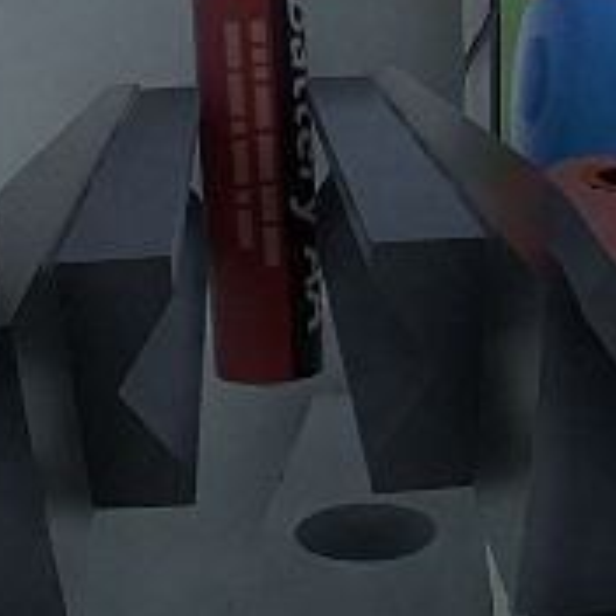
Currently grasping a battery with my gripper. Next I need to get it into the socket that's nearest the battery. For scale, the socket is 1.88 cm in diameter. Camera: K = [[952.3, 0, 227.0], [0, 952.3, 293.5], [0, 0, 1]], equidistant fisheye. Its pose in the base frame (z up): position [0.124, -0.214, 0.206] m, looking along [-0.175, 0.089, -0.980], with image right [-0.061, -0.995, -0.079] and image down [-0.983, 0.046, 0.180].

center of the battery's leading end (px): [270, 383]
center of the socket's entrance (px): [366, 530]
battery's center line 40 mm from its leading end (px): [250, 64]
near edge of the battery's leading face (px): [267, 394]
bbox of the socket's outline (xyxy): [294, 502, 437, 562]
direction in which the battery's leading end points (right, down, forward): [0.06, 0.99, 0.10]
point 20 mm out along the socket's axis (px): [363, 386]
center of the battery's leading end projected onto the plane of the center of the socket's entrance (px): [277, 534]
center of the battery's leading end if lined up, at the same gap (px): [362, 379]
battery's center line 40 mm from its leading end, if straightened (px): [251, 61]

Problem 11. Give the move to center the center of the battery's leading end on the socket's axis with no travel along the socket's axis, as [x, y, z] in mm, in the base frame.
[0.0, -11.7, 0.0]

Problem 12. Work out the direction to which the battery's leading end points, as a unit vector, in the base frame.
[-1.00, -0.01, 0.07]

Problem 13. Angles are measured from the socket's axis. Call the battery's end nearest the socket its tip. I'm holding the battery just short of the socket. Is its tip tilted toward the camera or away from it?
Toward the camera.

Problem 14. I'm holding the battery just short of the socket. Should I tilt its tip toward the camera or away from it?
Away from the camera.

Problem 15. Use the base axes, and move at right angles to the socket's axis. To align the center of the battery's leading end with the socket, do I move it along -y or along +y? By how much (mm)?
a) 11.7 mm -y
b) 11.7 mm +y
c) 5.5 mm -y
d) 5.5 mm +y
a
